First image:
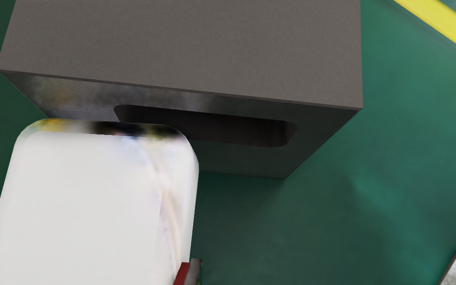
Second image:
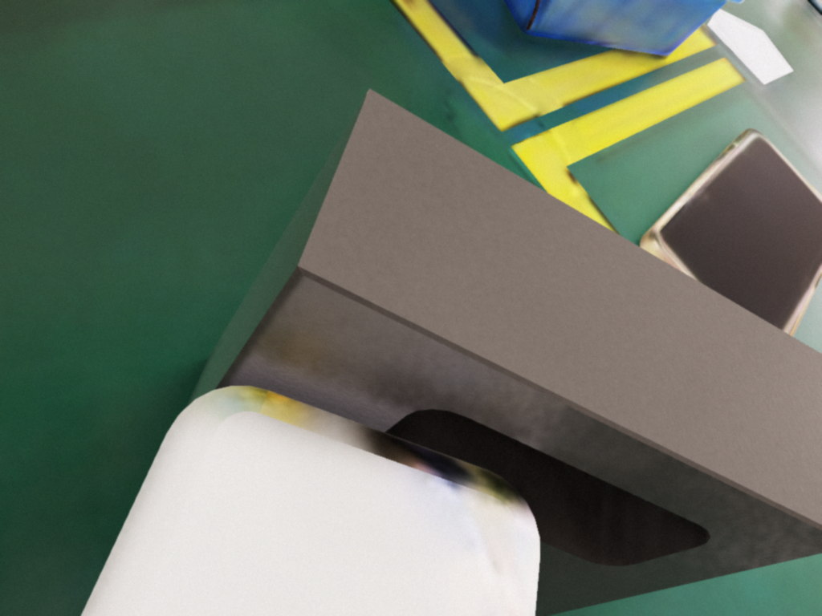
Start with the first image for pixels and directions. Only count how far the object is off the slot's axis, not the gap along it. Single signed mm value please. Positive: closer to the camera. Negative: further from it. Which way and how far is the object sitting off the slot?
-9.9
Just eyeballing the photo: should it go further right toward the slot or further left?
It should go further right.
